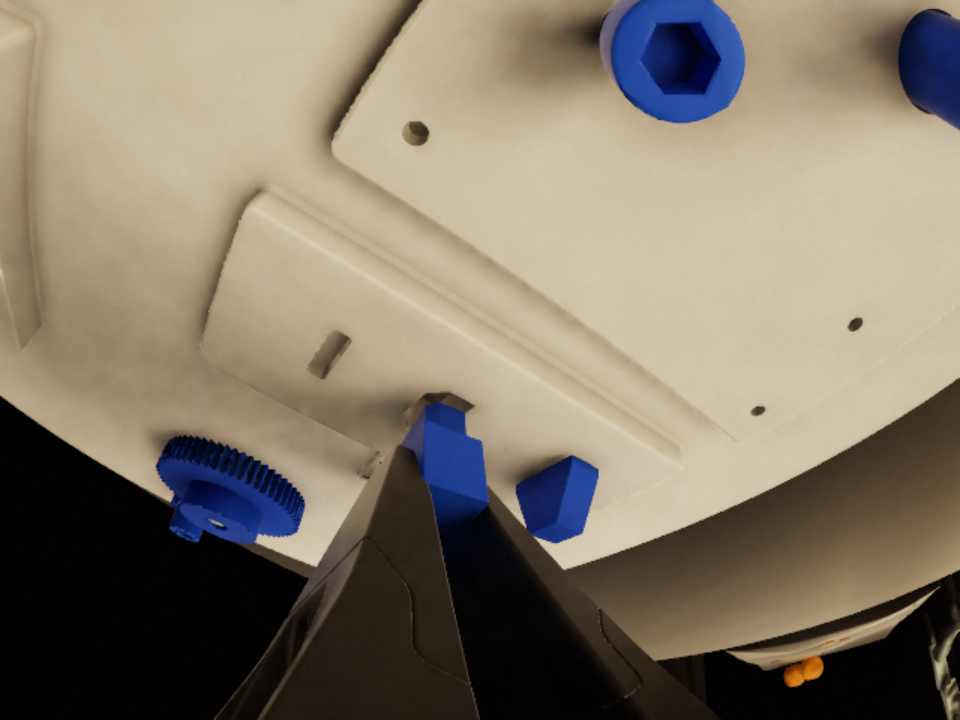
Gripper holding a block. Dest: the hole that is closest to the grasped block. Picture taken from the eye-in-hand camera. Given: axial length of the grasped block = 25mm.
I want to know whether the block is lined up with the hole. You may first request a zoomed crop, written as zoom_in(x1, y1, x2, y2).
zoom_in(350, 330, 520, 500)
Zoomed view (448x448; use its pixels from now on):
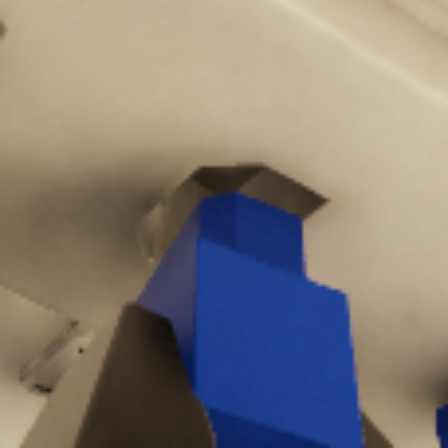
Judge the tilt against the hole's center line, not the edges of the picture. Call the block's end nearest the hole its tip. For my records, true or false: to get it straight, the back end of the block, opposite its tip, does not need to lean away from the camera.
False
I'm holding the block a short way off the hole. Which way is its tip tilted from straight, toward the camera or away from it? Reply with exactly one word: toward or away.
away
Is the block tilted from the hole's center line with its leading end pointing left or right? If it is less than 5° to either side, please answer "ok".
Left
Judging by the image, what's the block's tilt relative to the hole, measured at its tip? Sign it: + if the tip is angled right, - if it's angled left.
-7°
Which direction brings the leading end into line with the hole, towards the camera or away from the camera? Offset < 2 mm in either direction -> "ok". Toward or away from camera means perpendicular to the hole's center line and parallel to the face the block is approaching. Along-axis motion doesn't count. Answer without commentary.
ok
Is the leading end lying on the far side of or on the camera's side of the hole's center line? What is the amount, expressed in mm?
0 mm
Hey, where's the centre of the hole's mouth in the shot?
(218, 224)
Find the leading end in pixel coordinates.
(211, 269)
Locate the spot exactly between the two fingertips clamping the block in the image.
(229, 387)
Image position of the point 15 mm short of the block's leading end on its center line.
(209, 405)
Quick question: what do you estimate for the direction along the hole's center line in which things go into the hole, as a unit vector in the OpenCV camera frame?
[0.09, -0.72, 0.69]
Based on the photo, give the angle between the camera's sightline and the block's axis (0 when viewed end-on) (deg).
42°
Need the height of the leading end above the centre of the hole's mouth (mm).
4 mm
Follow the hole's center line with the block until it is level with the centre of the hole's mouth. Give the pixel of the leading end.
(219, 226)
